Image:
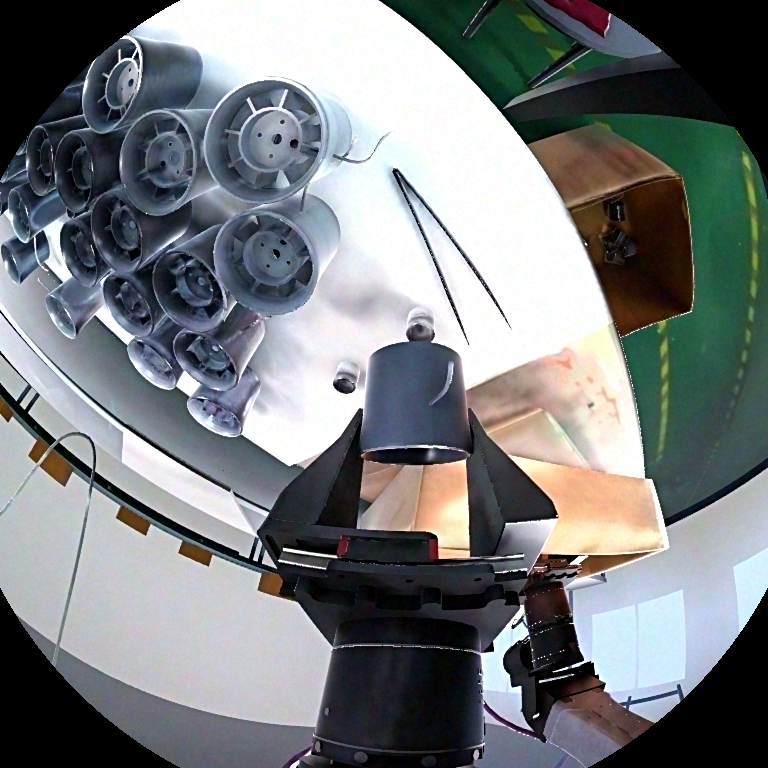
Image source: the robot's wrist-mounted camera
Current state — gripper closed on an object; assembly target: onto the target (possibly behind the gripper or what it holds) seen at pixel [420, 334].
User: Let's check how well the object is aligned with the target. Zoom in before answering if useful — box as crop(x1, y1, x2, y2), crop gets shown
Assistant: crop(300, 290, 490, 480)
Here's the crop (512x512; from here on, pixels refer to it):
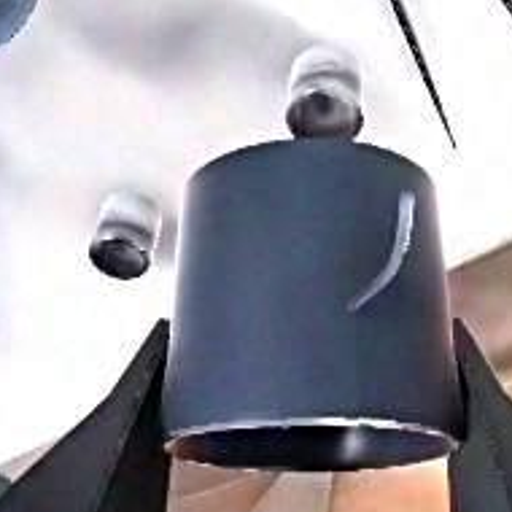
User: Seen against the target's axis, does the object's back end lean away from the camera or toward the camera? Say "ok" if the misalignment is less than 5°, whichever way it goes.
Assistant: away
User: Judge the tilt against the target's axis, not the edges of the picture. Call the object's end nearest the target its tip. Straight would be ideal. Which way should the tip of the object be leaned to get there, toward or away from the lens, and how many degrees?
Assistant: Away from the lens, 21°
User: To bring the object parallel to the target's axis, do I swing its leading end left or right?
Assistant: right
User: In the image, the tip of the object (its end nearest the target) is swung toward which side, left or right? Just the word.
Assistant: left
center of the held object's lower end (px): (309, 204)
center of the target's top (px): (324, 120)
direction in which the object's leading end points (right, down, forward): [0.03, -0.92, 0.39]
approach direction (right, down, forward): [0.13, -0.72, 0.68]
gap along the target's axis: 28 mm
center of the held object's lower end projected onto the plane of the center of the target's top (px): (316, 122)
